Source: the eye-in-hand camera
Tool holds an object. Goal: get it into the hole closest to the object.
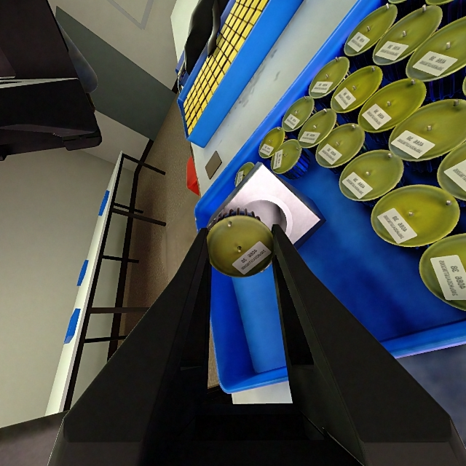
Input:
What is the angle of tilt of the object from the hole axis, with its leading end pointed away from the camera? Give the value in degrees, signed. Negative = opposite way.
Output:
-1.8
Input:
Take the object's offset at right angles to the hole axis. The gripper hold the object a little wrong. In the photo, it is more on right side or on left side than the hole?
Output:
Left side
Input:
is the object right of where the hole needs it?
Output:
no
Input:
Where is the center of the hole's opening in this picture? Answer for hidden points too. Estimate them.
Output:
(259, 226)
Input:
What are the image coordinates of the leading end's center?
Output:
(239, 229)
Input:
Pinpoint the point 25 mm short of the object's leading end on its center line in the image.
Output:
(239, 247)
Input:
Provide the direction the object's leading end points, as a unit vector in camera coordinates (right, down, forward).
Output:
[0.02, -0.41, 0.91]
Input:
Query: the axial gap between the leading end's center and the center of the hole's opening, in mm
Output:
2.3 mm
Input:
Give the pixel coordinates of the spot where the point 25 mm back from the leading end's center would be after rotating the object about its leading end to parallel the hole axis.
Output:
(239, 246)
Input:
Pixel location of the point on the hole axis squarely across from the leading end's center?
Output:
(260, 227)
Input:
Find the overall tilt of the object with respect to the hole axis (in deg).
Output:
1.8°
